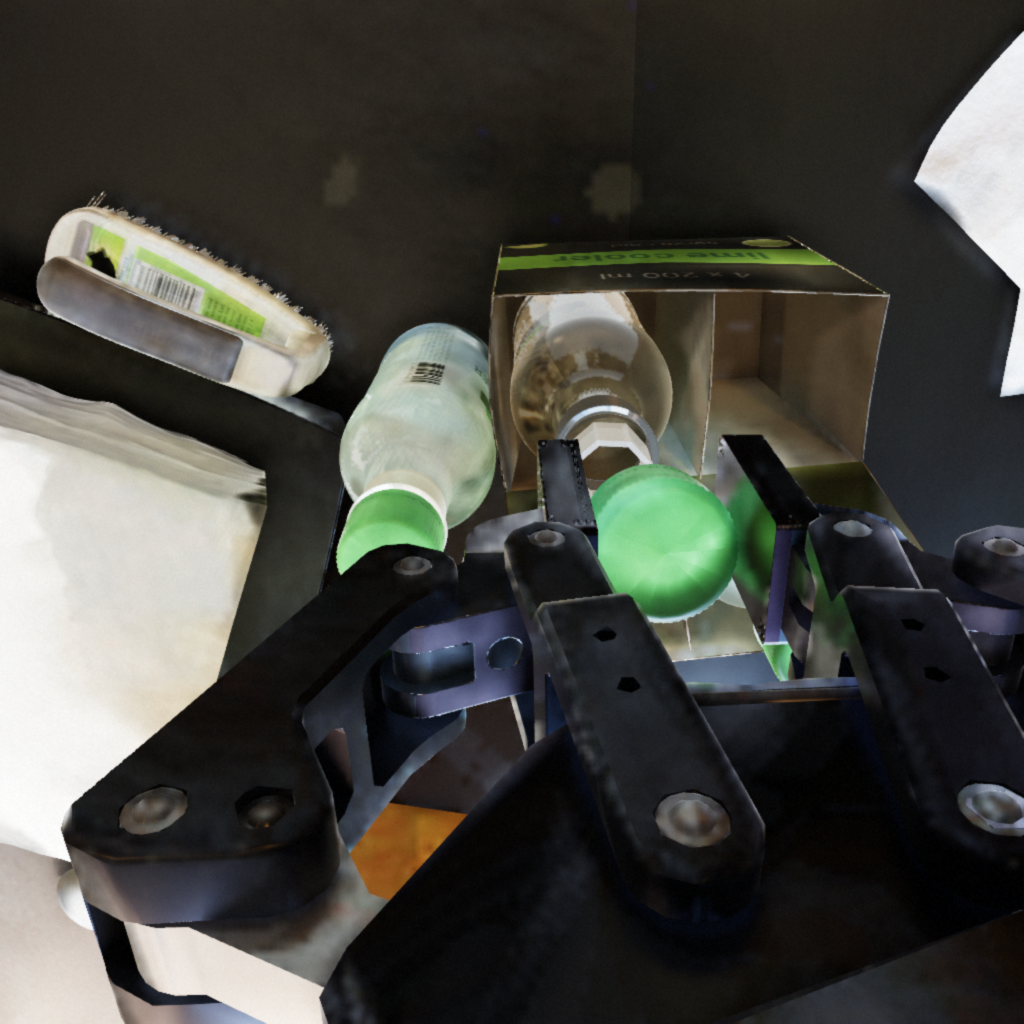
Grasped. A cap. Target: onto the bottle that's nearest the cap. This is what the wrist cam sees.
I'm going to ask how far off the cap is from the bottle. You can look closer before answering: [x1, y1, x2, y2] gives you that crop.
[450, 310, 770, 630]
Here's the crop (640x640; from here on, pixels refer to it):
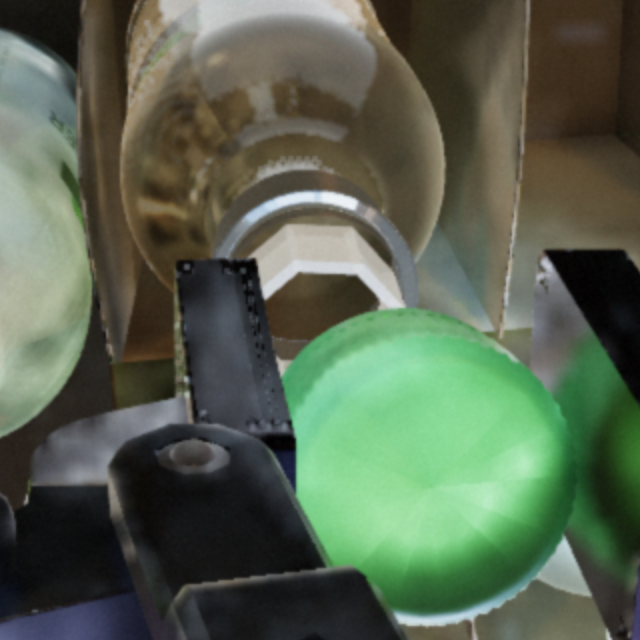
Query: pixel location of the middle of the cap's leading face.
(398, 444)
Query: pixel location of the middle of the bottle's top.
(322, 340)
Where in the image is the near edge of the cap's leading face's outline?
(360, 313)
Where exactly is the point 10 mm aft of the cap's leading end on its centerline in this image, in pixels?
(417, 468)
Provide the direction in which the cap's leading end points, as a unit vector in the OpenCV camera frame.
[-0.02, -0.19, 0.98]
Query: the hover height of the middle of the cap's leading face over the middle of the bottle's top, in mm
45 mm
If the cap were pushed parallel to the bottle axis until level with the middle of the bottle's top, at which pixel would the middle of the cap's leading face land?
(348, 279)
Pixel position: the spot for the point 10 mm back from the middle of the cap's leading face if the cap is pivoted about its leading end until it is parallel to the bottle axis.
(413, 492)
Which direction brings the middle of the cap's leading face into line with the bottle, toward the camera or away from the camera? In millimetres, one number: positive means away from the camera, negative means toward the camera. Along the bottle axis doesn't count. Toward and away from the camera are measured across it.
+6
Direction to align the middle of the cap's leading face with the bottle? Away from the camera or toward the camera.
away
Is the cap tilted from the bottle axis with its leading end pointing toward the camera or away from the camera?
away
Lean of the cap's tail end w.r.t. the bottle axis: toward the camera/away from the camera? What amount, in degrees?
toward, 11.9°
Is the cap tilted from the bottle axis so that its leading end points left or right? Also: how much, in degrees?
left, 5.1°
